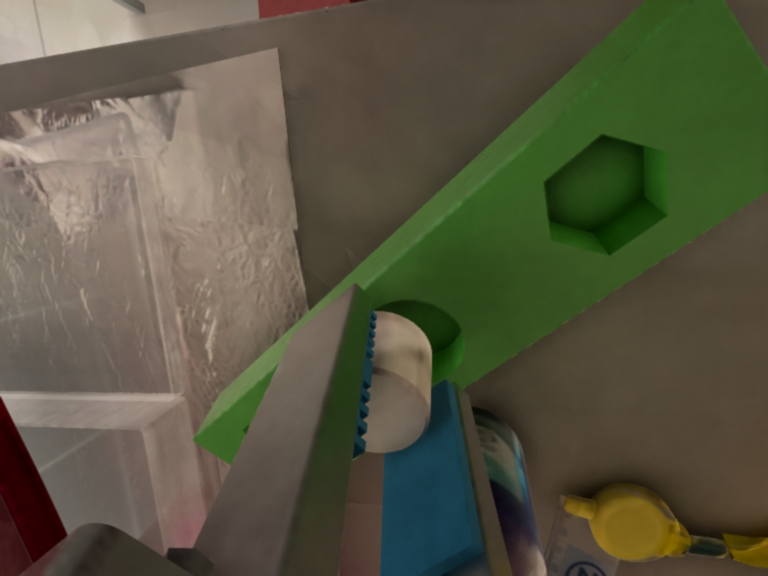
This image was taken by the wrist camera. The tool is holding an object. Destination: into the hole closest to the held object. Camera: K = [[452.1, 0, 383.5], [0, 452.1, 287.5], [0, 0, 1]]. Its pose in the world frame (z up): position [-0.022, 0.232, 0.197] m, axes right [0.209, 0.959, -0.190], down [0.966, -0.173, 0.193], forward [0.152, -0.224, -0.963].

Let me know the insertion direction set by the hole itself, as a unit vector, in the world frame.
[-0.33, 0.00, -0.94]
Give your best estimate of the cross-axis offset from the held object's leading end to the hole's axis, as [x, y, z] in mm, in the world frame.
[4.6, 6.5, -1.6]
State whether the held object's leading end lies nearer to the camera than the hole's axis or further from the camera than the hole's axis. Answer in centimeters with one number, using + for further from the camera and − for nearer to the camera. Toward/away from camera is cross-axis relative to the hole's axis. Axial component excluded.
-0.2
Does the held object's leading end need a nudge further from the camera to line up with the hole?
yes
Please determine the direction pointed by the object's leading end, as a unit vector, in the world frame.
[-0.32, 0.00, -0.95]
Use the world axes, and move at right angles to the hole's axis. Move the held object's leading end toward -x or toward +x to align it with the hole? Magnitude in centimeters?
+x, 0.5 cm
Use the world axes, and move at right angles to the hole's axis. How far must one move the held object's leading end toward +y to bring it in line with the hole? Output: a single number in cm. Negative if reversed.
+0.6
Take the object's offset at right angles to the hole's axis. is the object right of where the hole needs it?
no
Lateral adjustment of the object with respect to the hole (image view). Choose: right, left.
Right
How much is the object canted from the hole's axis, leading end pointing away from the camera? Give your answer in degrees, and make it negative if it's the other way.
0
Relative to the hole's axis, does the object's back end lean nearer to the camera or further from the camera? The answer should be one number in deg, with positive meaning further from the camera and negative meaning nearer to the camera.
0
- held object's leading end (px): [382, 352]
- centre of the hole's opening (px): [411, 344]
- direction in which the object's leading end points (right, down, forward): [0.11, -0.50, 0.86]
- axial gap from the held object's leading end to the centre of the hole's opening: 0.8 cm
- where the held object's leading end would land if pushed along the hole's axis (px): [386, 334]
